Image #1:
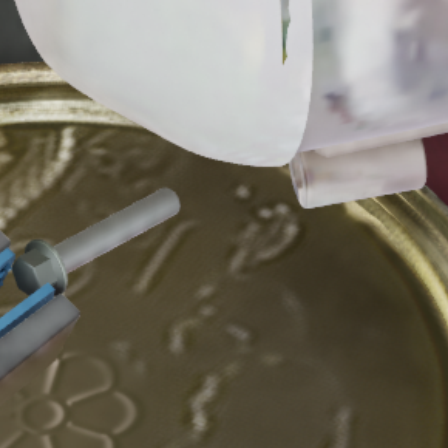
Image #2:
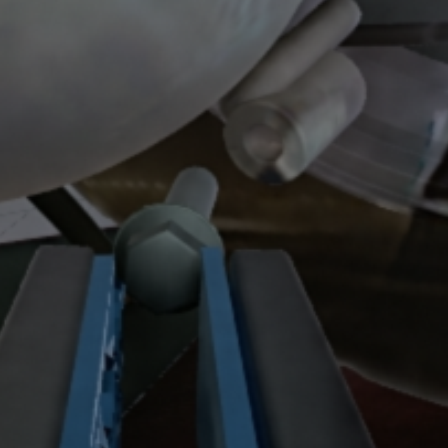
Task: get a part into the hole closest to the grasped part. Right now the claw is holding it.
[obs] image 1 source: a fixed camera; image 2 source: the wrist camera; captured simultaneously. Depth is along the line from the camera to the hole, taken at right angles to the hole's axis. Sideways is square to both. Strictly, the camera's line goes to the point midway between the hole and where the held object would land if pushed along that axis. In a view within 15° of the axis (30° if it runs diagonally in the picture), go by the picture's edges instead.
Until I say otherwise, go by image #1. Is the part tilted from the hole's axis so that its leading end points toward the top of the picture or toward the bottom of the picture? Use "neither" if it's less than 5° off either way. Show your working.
Leading end at (171, 199)
30 mm back along its center line: (62, 258)
If it were straight, that would be at (28, 227)
The difference has a component of 36.8 px toward the bottom of the picture
At about 4.98 px/mm, that's 36.8 / 4.98 = 7.4 mm
Its back end leans asin(7.4 / 30) = 14° that way, so its leading end points toward the top of the picture
So: Up

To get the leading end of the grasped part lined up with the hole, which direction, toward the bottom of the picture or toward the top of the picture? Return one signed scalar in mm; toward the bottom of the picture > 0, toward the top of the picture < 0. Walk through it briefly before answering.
Leading end at (171, 199), hole at (297, 173)
Gap along the axis ≈ 28.6 mm
Pushed straight in, it lands at (306, 174)
Its miss has a component of 2.3 px toward the bottom of the picture
Scale that way ≈ 4.82 px/mm
Offset = 2.3 / 4.82 = 0.5 mm
So: -0.5

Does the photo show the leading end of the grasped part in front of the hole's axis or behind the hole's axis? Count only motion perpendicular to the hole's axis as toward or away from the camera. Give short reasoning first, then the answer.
Image #1: leading end at (171, 199), hole at (297, 173)
Image #2: leading end at (196, 186), hole at (263, 144)
Let g be the gap along the axis, d the offset away from image #1's camera, and s the offset downward in image #1
s ≈ 0.5 mm
In image #1 it looks 26.2 mm out along the axis: 0.98 g + 0.21 d = 26.2
In image #2 it looks 10.6 mm out along the axis: 0.61 g + 0.76 d - 0.22 s = 10.6
Solving: g = 28.6 mm, d = -8.9 mm
So: In front

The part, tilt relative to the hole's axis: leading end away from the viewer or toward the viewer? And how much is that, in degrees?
Away, 27°
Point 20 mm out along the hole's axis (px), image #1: (204, 191)
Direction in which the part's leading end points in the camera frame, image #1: [0.73, -0.40, 0.56]
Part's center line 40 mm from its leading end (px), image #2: (161, 274)
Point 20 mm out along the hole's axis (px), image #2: (203, 200)
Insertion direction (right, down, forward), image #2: [0.51, -0.44, 0.74]
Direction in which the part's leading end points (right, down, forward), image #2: [0.11, -0.21, 0.97]
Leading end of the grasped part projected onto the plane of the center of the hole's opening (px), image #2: (286, 105)
